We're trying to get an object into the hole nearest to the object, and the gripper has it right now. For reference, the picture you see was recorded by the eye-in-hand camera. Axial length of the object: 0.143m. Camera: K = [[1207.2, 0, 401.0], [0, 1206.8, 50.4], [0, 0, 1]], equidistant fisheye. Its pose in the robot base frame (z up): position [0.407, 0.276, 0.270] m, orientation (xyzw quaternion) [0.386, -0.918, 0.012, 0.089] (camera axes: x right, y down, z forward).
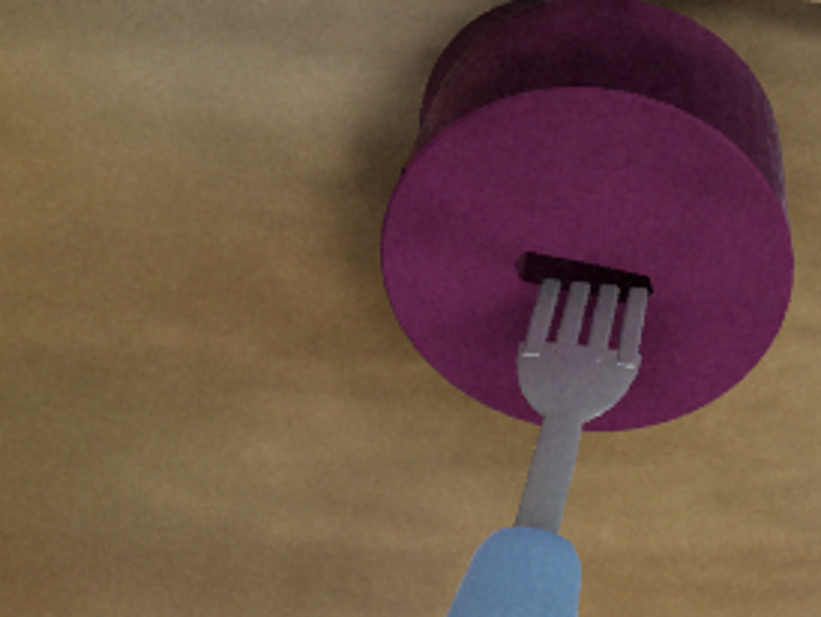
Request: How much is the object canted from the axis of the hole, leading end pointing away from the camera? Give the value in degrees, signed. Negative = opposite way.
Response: -3
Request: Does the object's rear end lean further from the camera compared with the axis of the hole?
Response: yes
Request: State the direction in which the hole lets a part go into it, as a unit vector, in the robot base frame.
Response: [0.00, -0.52, -0.86]
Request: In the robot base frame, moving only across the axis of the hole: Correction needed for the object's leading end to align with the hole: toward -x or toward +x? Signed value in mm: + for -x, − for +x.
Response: -1.9
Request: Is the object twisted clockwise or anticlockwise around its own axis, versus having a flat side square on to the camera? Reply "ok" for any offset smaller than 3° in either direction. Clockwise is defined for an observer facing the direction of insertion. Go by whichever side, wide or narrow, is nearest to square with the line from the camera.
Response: anticlockwise
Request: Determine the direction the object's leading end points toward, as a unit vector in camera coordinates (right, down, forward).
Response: [0.26, -0.44, 0.86]
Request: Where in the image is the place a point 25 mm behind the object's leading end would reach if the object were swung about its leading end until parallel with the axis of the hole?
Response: [580, 381]
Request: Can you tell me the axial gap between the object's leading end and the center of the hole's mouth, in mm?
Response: 0.8
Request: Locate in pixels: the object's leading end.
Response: [595, 285]
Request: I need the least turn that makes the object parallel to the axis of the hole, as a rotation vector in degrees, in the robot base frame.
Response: [4, 0, 0]
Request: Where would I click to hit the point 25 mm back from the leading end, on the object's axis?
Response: [572, 387]
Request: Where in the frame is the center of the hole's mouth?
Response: [583, 278]
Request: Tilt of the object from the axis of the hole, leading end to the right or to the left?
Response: right
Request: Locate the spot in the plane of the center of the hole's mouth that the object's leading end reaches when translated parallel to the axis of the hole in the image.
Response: [595, 282]
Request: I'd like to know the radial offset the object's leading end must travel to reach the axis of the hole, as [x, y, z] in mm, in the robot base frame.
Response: [1.9, 0.9, -0.5]
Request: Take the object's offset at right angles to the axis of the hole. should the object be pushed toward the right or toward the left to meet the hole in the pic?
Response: toward the left
